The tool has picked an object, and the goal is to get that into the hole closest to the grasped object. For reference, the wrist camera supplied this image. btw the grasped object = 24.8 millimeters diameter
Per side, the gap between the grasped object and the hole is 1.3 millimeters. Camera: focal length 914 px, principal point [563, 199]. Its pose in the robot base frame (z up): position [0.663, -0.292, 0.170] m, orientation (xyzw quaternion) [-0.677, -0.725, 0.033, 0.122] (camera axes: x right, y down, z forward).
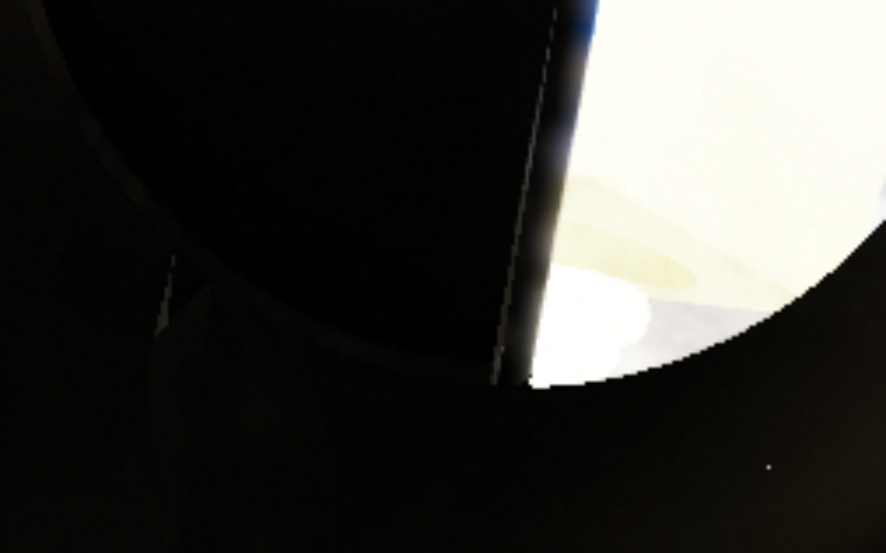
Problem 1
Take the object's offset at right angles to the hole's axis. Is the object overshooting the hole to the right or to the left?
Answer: left

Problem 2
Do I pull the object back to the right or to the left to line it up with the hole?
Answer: right

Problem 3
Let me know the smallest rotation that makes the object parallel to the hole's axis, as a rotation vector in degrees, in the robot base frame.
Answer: [2, 6, -9]

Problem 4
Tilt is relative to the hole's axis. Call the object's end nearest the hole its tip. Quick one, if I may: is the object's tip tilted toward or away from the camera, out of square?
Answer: Away

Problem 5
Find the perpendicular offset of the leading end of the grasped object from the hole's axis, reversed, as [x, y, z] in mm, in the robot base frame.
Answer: [1.0, 3.4, 0.7]

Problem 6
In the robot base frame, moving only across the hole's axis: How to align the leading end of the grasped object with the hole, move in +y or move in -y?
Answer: +y

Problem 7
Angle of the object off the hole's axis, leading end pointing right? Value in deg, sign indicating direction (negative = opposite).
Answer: -10

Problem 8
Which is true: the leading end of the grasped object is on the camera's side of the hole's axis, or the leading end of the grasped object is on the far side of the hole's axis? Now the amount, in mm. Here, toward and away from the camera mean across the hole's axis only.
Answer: Hard to tell from this view: probably between 2.0 mm to the camera's side and 8.0 mm to the far side. A closer look or another angle would help.

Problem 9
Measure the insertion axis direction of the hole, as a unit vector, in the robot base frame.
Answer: [-0.96, 0.27, 0.00]
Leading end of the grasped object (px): [558, 288]
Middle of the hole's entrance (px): [599, 252]
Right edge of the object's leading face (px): [649, 303]
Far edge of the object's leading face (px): [554, 308]
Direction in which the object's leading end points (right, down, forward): [0.15, -0.93, 0.33]
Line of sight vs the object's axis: 76 degrees

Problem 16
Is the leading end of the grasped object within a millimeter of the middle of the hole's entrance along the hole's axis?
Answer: No
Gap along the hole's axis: 6.3 mm
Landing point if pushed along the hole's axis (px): [573, 244]
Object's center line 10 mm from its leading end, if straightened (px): [533, 360]
